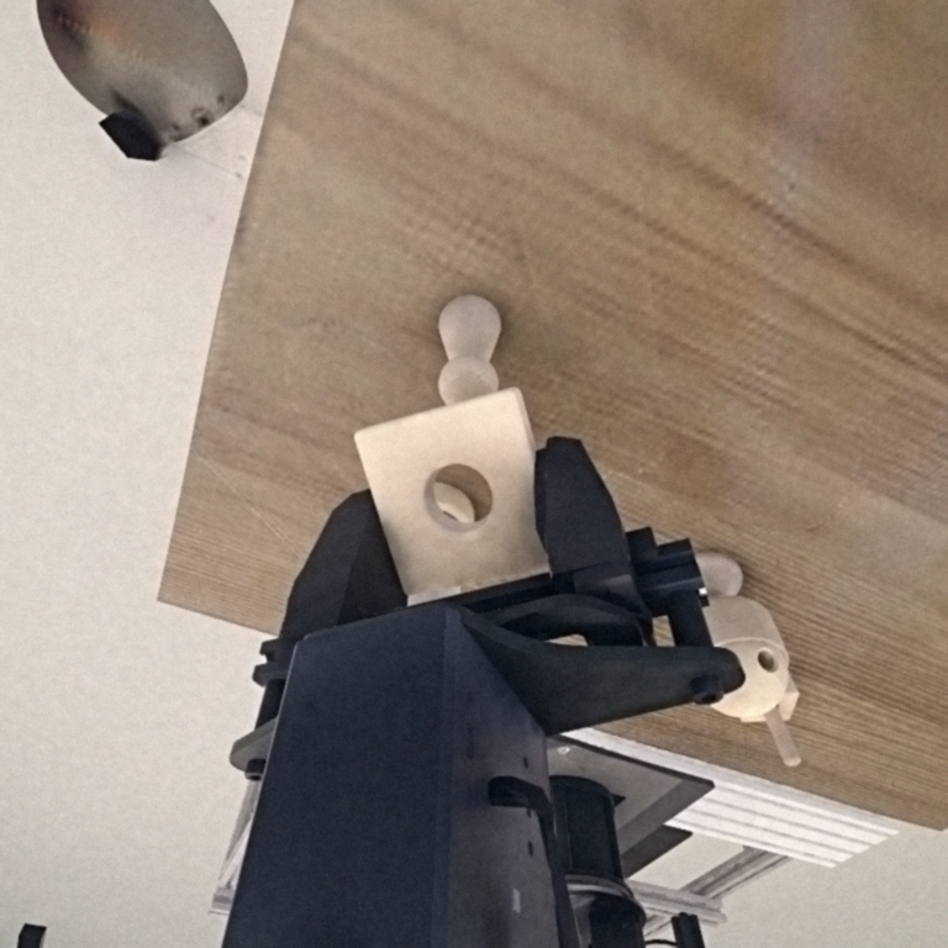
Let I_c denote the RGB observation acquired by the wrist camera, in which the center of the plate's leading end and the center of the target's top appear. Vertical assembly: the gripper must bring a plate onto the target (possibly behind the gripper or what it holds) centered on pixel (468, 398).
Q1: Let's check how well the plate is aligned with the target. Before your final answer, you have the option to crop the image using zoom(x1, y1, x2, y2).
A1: zoom(300, 360, 640, 700)
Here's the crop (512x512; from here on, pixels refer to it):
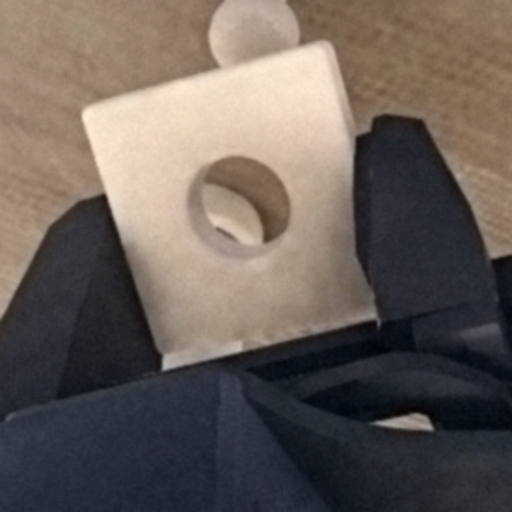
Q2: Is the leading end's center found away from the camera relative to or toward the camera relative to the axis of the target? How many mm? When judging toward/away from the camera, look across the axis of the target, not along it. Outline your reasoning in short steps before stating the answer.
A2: Leading end at [249, 195], target at [253, 57]
Gap along the axis ≈ 44.2 mm
Pushed straight on, it lands at [252, 71]
Its miss has a component of 14.1 px away from the camera
Scale that way ≈ 4.11 px/mm
Offset = 14.1 / 4.11 = 3.4 mm
Final answer: 3.4 mm away
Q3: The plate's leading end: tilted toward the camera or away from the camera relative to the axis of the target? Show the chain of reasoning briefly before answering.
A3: Leading end at [249, 195]
10 mm back along its center line: [235, 208]
If it were straight, that would be at [248, 231]
The difference has a component of 18.3 px toward the camera
At about 4.7 px/mm, that's 18.3 / 4.7 = 3.9 mm
Its back end leans asin(3.9 / 10) = 23° that way, so its leading end points away from the camera
Final answer: away
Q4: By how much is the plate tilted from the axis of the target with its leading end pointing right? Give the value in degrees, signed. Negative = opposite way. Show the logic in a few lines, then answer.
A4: Leading end at [249, 195]
10 mm back along its center line: [235, 208]
If it were straight, that would be at [248, 231]
The difference has a component of 13.3 px left
At about 6.02 px/mm, that's 13.3 / 6.02 = 2.2 mm
Its back end leans asin(2.2 / 10) = 13° that way, so its leading end points right
Final answer: 13
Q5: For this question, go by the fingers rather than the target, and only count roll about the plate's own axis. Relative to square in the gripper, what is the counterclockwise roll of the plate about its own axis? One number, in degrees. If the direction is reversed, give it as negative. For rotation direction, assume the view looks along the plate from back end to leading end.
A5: -2
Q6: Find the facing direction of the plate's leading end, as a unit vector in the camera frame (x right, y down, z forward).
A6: [0.21, -0.20, 0.96]
